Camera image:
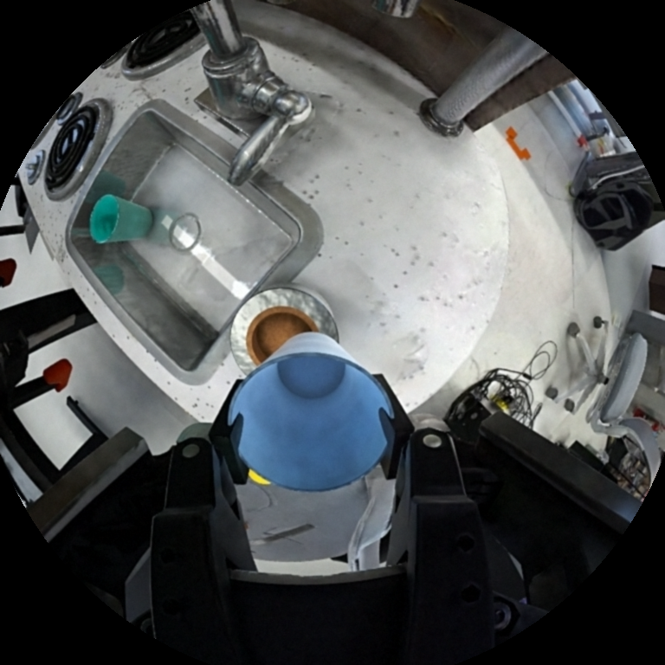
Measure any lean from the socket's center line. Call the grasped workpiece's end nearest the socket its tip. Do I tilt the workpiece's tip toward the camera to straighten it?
Yes.
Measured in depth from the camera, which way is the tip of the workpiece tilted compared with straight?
Away from the camera
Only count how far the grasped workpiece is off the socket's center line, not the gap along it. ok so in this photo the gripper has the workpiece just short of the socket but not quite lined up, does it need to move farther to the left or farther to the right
farther to the left
